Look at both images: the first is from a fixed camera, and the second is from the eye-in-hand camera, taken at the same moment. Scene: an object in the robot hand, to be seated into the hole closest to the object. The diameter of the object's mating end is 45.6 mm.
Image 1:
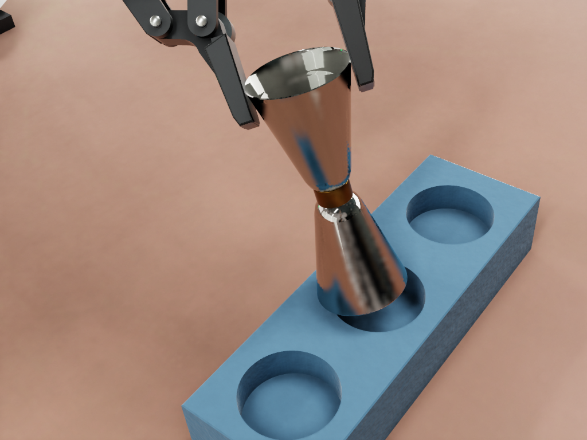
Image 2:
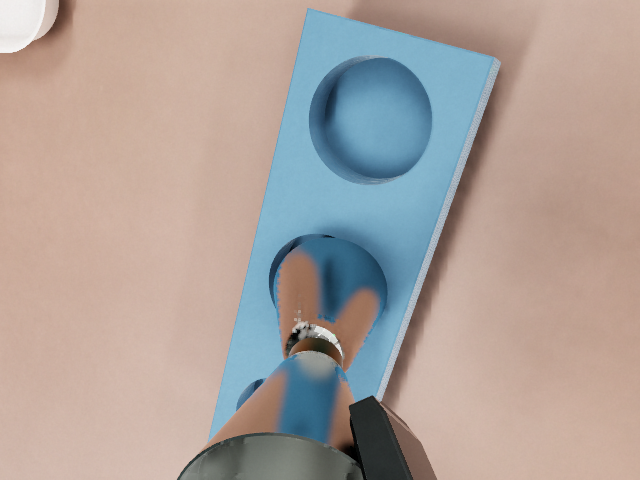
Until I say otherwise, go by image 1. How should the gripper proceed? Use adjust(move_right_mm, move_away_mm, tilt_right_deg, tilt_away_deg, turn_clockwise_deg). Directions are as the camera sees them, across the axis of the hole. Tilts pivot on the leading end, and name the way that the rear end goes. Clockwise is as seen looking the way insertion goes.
adjust(7.5, 0.2, 12, -9, 0)

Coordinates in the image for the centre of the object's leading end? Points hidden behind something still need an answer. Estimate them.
[361, 284]

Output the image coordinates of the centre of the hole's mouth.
[377, 294]

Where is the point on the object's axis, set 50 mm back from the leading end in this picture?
[336, 202]

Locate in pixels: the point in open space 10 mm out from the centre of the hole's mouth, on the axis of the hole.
[377, 281]

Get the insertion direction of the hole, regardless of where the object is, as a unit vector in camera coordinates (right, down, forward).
[0.08, 0.73, 0.68]

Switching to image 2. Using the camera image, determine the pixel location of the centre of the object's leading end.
[330, 291]

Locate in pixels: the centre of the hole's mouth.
[320, 289]

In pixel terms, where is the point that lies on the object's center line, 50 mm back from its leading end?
[316, 356]

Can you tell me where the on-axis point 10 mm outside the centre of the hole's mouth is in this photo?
[311, 297]

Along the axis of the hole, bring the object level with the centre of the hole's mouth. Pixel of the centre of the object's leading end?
[336, 285]

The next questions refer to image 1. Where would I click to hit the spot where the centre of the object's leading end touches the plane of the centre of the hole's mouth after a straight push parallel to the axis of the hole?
[362, 295]
